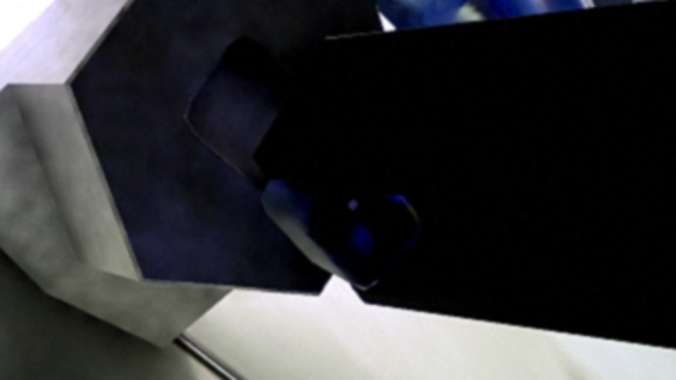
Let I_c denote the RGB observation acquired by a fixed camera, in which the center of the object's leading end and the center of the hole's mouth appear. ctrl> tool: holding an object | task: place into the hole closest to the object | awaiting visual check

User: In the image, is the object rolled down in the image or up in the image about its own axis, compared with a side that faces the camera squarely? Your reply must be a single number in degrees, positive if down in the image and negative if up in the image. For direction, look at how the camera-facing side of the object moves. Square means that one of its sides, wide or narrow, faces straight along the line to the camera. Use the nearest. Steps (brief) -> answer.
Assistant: Across its leading end, its midline runs from (285, 235) to (348, 167)
Square to the camera, that would run from (296, 243) to (337, 158)
So it's rolled about 19° up in the image
Answer: -19
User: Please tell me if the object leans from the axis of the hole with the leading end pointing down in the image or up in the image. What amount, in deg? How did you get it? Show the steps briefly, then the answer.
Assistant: Leading end at (317, 201)
10 mm back along its center line: (351, 217)
If it were straight, that would be at (354, 206)
The difference has a component of 11.6 px down in the image
At about 7.25 px/mm, that's 11.6 / 7.25 = 1.6 mm
Its rear end leans asin(1.6 / 10) = 9° that way, so its leading end points up in the image
Answer: 9° up
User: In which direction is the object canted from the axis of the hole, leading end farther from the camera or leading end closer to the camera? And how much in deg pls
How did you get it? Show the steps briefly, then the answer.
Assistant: Leading end at (317, 201)
10 mm back along its center line: (351, 217)
If it were straight, that would be at (354, 206)
The difference has a component of 1.3 px closer to the camera
At about 6.11 px/mm, that's 1.3 / 6.11 = 0.2 mm
Its rear end leans asin(0.2 / 10) = 1° that way, so its leading end points farther from the camera
Answer: 1° farther
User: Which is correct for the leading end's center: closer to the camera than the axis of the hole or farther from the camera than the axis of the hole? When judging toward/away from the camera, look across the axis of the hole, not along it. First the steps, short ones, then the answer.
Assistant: Leading end at (317, 201), hole at (258, 115)
Gap along the axis ≈ 13.8 mm
Pushed straight in, it lands at (270, 194)
Its miss has a component of 19.5 px farther from the camera
Scale that way ≈ 5.8 px/mm
Offset = 19.5 / 5.8 = 3.4 mm
Answer: Farther
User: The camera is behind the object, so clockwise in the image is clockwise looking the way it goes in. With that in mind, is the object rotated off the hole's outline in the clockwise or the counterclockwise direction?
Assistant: It's rotated off in the clockwise direction.
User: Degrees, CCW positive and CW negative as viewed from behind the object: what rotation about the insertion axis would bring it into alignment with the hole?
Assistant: 5°
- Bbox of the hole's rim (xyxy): [175, 25, 335, 203]
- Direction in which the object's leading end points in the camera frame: [-0.52, -0.21, 0.83]
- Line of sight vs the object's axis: 32°
